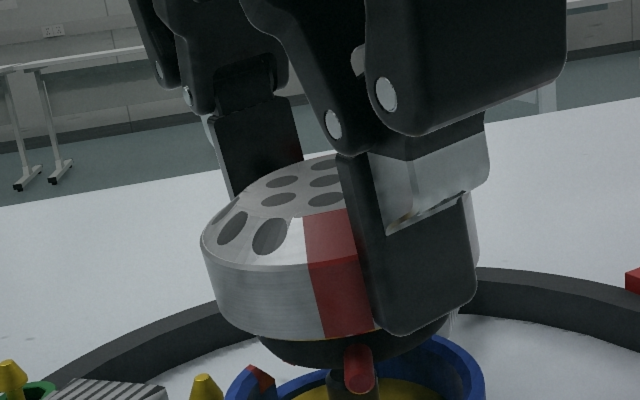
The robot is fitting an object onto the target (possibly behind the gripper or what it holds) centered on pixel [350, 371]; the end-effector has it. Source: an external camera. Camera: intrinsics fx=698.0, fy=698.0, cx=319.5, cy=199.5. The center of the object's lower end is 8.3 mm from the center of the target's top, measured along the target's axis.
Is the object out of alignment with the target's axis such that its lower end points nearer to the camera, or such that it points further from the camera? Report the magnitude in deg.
further, 4°

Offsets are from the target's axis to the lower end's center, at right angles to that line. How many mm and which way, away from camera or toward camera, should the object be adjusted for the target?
12.8 mm toward the camera.

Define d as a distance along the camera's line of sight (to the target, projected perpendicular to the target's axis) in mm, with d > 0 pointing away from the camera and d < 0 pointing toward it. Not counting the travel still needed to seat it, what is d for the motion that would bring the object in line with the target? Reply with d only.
-12.8

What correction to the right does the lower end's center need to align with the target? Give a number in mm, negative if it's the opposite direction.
-3.4

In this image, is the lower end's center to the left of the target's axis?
no

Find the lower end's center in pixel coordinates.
(356, 313)

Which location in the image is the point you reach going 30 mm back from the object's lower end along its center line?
(331, 201)

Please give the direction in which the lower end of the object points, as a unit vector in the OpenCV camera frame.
[0.21, 0.92, 0.33]

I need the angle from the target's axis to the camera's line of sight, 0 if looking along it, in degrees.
60°
